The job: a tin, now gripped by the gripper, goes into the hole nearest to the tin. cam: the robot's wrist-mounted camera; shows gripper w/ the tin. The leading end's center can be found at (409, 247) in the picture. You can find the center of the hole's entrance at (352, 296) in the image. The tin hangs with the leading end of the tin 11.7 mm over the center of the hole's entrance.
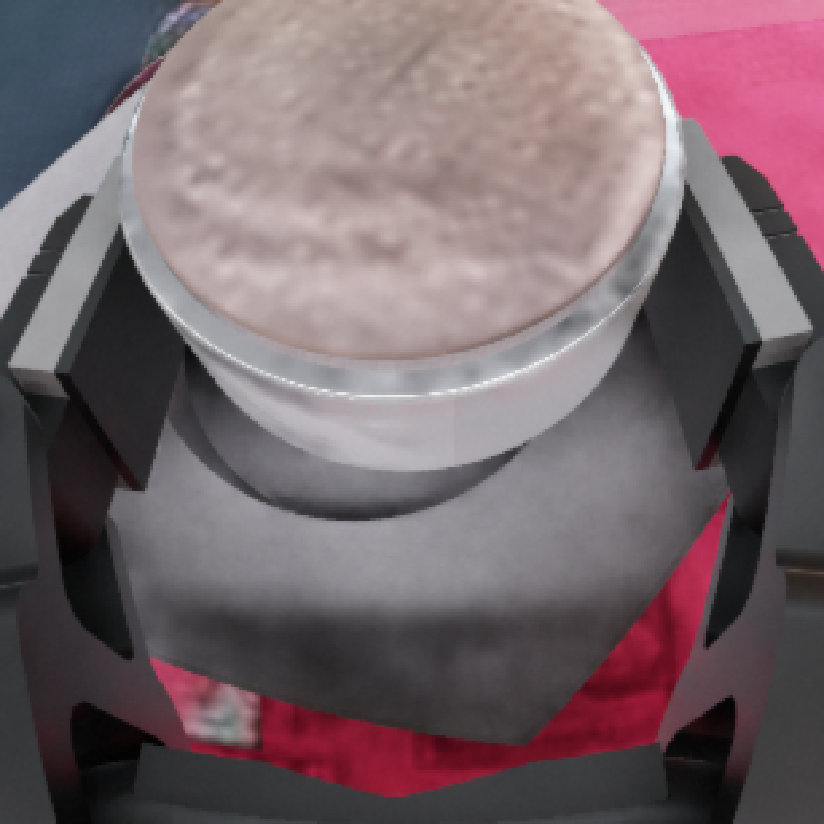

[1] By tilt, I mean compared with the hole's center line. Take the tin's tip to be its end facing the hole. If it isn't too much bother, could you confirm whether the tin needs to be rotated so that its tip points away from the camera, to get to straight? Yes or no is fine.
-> Yes
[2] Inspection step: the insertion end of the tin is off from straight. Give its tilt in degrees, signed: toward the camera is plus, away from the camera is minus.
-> 6°
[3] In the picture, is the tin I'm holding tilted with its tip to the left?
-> Yes
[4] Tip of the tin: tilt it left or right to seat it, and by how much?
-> Right by 5°
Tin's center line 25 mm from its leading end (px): (395, 118)
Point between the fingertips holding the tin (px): (408, 212)
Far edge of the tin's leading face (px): (345, 92)
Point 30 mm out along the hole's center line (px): (305, 198)
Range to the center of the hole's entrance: 10.5 cm
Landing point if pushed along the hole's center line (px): (417, 281)
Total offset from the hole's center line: 9 mm
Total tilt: 7 degrees
